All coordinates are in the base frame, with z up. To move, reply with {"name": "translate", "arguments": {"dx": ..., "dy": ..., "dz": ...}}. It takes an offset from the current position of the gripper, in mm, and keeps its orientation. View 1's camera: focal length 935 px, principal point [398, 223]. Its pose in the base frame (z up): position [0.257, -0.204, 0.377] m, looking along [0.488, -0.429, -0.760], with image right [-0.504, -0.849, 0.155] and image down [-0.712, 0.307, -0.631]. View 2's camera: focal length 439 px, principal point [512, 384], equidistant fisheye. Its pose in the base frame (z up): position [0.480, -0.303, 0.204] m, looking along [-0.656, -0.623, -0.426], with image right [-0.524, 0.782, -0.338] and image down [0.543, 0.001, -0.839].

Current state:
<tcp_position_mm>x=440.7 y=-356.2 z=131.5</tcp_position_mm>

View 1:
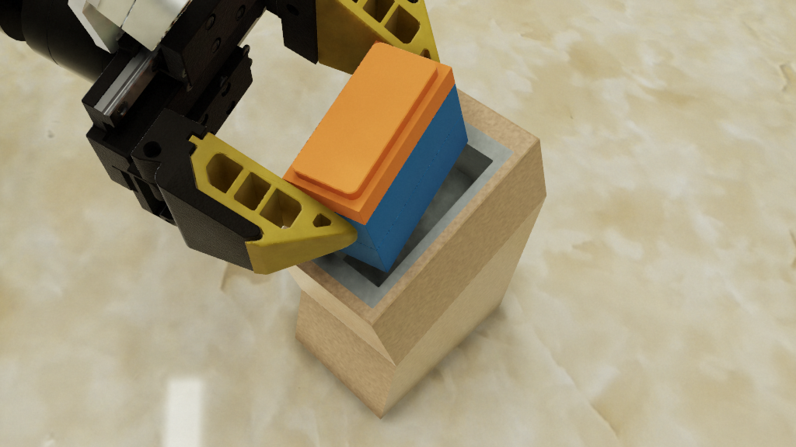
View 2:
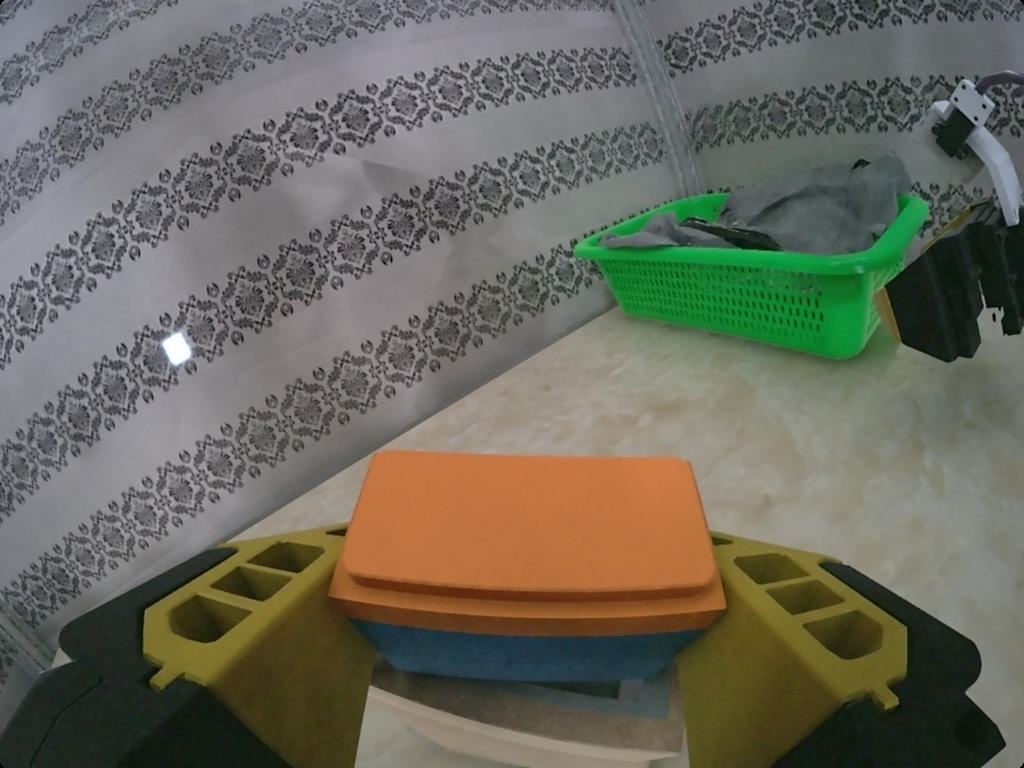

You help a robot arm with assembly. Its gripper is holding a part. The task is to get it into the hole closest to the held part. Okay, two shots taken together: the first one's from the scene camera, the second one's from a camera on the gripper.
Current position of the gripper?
x=440.7 y=-356.2 z=131.5

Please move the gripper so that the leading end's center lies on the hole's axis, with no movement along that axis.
{"name": "translate", "arguments": {"dx": -2.8, "dy": -1.3, "dz": 0.6}}

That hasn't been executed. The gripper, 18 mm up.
{"name": "translate", "arguments": {"dx": 0.0, "dy": 0.0, "dz": 18.0}}
